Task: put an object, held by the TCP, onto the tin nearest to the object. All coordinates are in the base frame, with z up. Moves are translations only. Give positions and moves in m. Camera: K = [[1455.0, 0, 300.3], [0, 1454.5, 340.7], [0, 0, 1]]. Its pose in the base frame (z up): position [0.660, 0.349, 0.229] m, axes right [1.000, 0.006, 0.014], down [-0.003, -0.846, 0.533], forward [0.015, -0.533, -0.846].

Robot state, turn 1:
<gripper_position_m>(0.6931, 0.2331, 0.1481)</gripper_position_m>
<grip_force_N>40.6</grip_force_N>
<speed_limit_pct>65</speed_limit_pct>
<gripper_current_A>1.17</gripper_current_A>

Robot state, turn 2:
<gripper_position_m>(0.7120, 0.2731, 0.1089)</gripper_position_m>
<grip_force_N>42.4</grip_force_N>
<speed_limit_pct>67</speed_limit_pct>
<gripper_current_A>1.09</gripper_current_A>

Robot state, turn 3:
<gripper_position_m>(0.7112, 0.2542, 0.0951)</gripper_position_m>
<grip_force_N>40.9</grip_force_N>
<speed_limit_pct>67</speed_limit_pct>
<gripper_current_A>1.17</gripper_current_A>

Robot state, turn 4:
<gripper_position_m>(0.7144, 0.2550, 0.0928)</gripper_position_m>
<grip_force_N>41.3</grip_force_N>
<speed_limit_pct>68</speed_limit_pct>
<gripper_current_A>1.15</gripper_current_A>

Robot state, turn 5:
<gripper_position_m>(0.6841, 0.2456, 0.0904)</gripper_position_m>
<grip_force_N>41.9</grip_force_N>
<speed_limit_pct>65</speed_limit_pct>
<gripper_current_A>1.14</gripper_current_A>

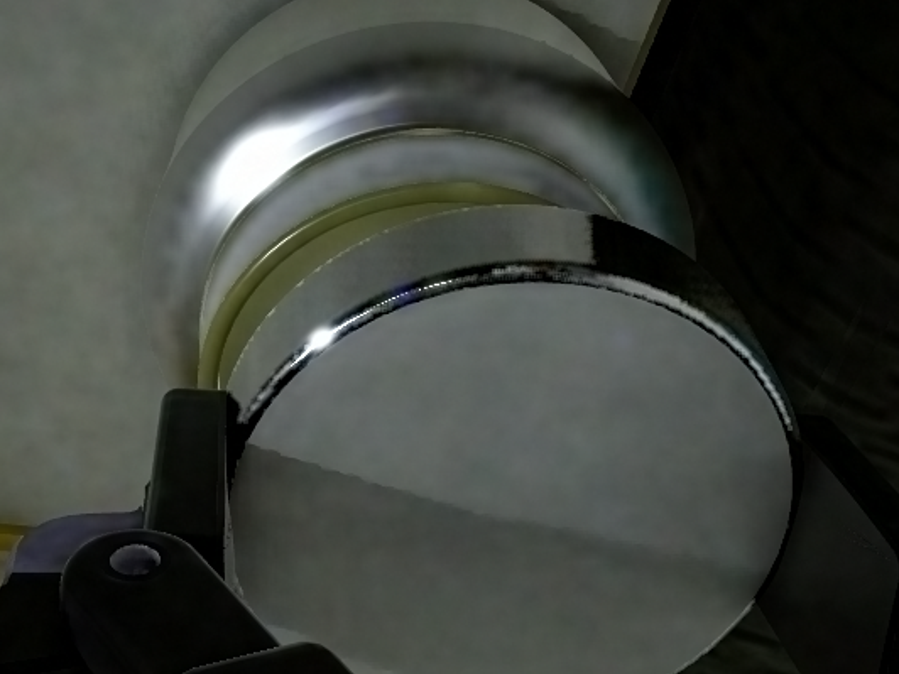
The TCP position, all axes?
(0.6841, 0.2456, 0.0904)

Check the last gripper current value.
1.14 A

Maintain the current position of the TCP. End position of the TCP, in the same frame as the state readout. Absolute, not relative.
(0.6841, 0.2456, 0.0904)

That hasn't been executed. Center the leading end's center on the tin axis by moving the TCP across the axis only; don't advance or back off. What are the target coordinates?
(0.6794, 0.2401, 0.0904)

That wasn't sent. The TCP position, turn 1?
(0.6931, 0.2331, 0.1481)
